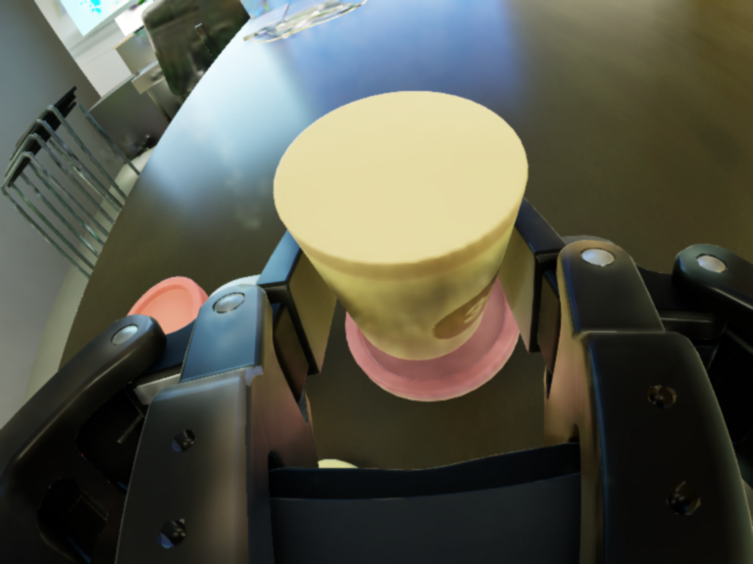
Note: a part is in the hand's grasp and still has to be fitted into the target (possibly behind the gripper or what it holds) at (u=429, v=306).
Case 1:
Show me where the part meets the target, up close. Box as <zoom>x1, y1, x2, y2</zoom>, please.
<zoom>290, 120, 630, 460</zoom>
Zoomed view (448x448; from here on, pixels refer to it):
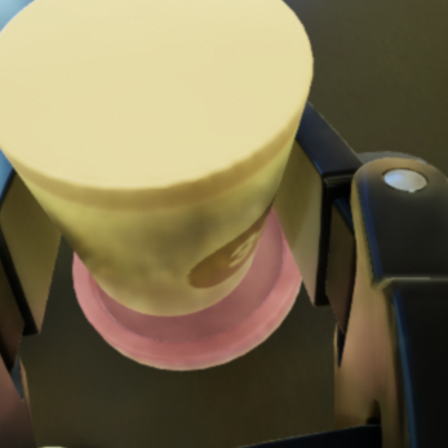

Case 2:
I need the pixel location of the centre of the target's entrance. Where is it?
(183, 245)

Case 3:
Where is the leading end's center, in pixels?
(169, 235)

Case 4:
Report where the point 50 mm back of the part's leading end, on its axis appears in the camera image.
(141, 58)

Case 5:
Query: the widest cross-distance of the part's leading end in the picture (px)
172 px

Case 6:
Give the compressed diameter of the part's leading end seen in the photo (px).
150 px

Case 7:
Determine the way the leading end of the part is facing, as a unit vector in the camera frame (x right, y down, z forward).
[0.17, 0.52, 0.84]

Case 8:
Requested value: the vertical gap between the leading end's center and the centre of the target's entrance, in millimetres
5.8 mm

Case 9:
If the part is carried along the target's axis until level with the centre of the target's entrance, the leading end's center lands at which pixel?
(175, 249)

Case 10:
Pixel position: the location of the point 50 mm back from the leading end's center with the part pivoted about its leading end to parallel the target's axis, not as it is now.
(92, 51)

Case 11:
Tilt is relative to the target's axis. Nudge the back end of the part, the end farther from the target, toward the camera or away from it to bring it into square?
Away from it

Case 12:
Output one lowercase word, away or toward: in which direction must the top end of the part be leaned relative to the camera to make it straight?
away

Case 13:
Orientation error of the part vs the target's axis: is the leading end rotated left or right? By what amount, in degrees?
Left, 6.8°

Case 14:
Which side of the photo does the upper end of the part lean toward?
The right.
